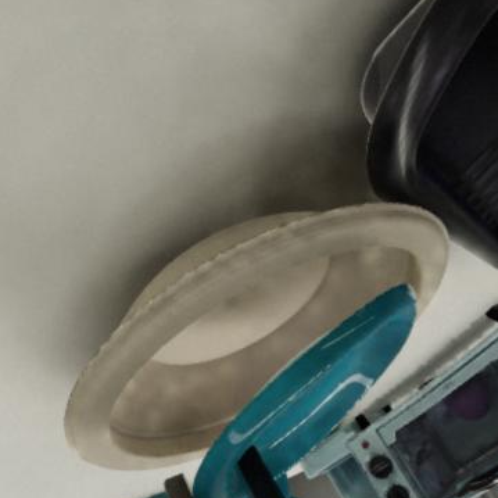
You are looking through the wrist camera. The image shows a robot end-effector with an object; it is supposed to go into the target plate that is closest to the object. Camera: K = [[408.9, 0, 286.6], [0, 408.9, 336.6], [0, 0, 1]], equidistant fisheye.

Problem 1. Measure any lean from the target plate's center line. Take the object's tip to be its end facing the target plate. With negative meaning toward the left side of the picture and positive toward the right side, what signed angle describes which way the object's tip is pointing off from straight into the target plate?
-13°

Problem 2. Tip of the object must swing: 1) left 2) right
2

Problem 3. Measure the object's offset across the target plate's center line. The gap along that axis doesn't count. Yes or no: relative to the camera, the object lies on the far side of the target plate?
No

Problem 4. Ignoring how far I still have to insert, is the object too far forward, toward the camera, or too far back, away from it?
It's too far forward.

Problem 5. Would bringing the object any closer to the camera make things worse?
Yes
